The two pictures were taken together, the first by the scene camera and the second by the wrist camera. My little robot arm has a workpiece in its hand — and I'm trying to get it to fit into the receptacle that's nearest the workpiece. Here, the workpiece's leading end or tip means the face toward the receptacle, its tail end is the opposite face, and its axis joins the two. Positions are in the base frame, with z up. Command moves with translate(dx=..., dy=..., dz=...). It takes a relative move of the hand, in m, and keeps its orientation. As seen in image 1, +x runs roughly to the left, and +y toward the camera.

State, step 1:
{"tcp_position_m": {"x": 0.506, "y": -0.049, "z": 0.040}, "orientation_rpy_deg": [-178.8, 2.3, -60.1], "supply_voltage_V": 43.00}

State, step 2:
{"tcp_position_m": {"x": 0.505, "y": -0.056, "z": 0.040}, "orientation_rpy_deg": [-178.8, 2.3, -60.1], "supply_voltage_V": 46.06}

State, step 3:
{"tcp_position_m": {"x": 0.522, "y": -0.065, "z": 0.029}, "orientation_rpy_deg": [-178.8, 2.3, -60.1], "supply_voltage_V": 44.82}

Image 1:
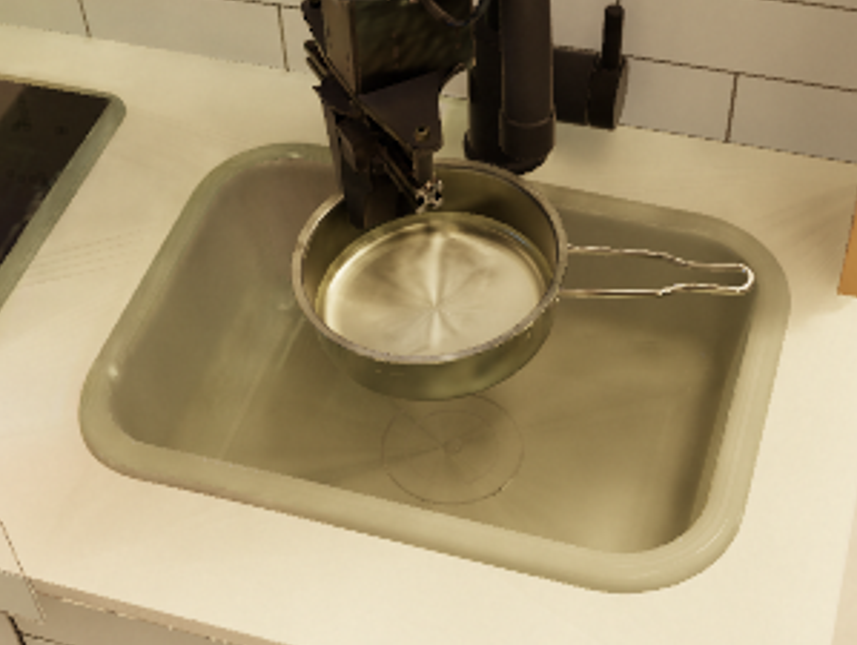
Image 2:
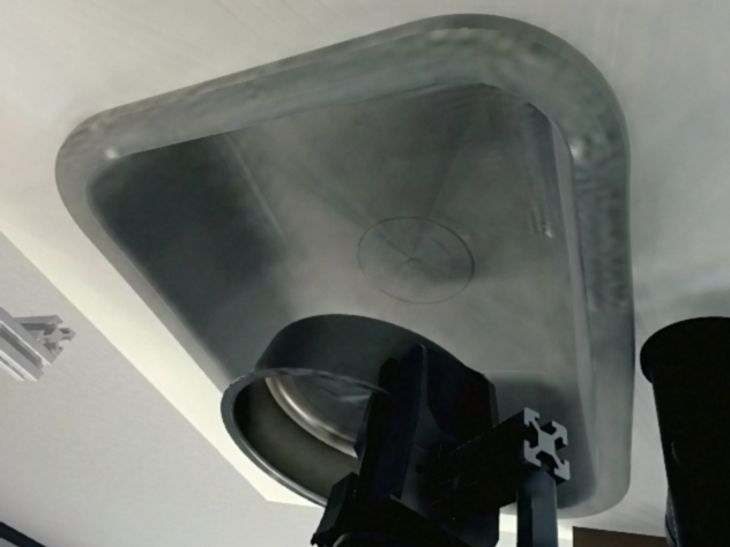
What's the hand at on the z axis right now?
0.029 m
